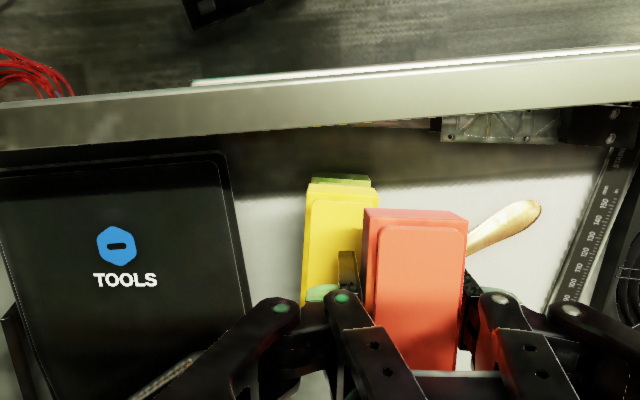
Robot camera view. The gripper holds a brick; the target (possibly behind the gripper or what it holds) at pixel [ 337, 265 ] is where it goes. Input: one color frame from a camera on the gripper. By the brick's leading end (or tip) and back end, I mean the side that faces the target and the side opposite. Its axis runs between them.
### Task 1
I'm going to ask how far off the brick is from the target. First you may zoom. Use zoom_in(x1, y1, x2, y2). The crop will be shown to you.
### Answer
zoom_in(280, 60, 610, 390)
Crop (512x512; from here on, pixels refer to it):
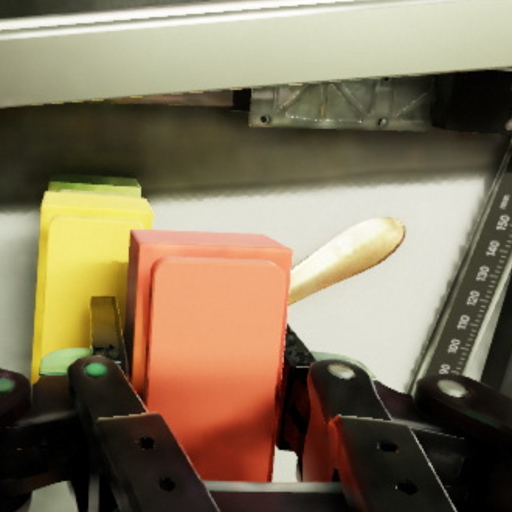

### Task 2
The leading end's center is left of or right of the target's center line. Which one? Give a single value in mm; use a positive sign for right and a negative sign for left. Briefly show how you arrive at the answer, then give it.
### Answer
Leading end at x=188, y=359, target at x=89, y=319
Gap along the axis ≈ 25.5 mm
Pushed straight on, it lands at x=173, y=318
Its miss has a component of 82.8 px right
Scale that way ≈ 3.52 px/mm
Offset = 82.8 / 3.52 = 23.5 mm
Final answer: 23.5

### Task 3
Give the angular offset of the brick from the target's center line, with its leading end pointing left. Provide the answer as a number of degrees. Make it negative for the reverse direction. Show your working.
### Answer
Leading end at x=188, y=359
20 mm back along its center line: x=206, y=394
If it were straight, that would be at x=204, y=402
The difference has a component of 3.6 px right
At about 4.77 px/mm, that's 3.6 / 4.77 = 0.8 mm
Its back end leans asin(0.8 / 20) = 2° that way, so its leading end points left
Final answer: 2

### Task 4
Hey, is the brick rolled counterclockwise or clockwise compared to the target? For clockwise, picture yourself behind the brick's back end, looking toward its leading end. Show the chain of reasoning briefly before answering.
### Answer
Across its leading end, its midline runs from x=122, y=356 to x=254, y=362
Matched to the target, that would run from x=123, y=354 to x=253, y=364
So it's rolled about 2° counterclockwise
Final answer: counterclockwise

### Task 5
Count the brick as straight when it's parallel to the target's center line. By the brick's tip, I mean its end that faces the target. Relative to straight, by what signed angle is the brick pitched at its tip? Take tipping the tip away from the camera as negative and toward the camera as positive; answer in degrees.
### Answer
-5°

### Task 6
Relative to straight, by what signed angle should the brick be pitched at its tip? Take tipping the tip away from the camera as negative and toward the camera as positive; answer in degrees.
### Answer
+5°

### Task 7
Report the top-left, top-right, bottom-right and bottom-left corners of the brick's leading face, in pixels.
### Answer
x=129, y=228, x=264, y=233, x=243, y=483, x=116, y=477

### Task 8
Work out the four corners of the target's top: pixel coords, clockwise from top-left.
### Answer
x=47, y=215, x=147, y=223, x=127, y=415, x=35, y=408

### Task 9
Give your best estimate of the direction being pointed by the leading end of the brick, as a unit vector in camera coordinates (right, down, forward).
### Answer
[0.01, -0.14, 0.99]
